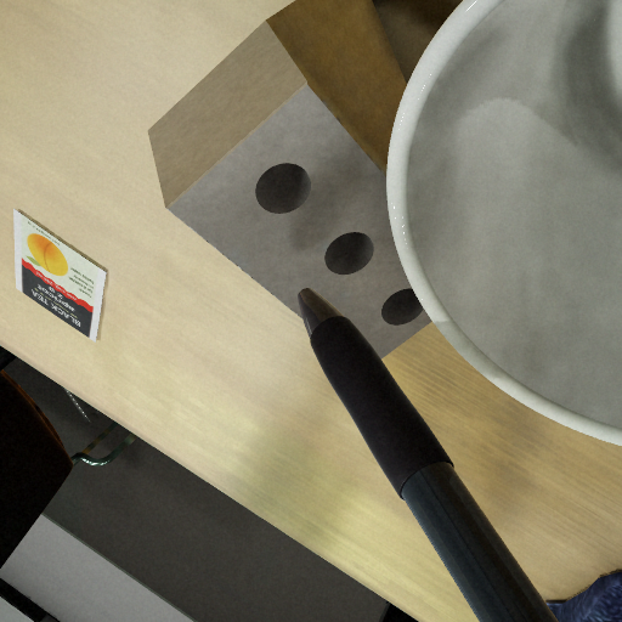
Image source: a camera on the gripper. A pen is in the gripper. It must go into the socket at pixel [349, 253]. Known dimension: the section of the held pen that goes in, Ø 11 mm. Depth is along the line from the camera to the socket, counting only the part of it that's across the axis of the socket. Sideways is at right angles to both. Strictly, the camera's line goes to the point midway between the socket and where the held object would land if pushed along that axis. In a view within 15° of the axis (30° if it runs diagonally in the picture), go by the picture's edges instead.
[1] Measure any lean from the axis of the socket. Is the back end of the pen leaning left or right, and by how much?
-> Right, 6°

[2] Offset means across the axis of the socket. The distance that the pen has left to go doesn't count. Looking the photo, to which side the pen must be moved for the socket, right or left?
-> Right

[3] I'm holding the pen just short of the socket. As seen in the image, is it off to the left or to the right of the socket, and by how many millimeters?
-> To the left, 13.0 mm

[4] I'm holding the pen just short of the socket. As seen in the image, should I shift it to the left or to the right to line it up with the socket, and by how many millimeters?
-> To the right, 13.0 mm

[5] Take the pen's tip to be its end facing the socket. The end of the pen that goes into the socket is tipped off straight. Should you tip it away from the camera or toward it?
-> away

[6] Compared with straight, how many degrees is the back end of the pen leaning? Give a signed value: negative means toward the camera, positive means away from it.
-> +4°
